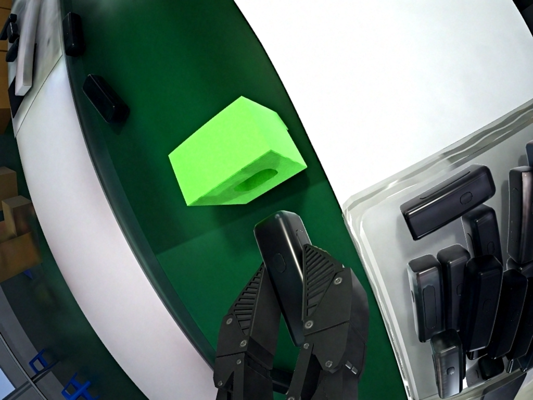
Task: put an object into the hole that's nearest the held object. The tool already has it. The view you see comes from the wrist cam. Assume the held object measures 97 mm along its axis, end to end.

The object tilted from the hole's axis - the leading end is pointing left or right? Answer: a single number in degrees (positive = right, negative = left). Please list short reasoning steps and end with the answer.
Leading end at x=275, y=218
50 mm back along its center line: x=298, y=279
If it were straight, that would be at x=303, y=276
The difference has a component of 5.9 px left
At about 1.34 px/mm, that's 5.9 / 1.34 = 4.4 mm
Its rear end leans asin(4.4 / 50) = 5° that way, so its leading end points right
=> 5
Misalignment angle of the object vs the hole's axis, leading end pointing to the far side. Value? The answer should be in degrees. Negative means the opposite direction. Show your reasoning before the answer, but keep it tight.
If it were straight, the object would be seen about 84° from end-on
It's seen about 70° from end-on
Its rear end leans 84 - 70 = 14° to the near side, so its leading end points to the far side
=> 14
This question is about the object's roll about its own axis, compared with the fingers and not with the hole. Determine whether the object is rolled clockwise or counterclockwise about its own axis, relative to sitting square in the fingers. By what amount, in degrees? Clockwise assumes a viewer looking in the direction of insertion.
Counterclockwise, 8°
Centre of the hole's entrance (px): x=256, y=180
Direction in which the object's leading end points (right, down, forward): [-0.32, -0.85, 0.42]
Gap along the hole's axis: 34.2 mm
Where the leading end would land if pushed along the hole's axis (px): x=256, y=180
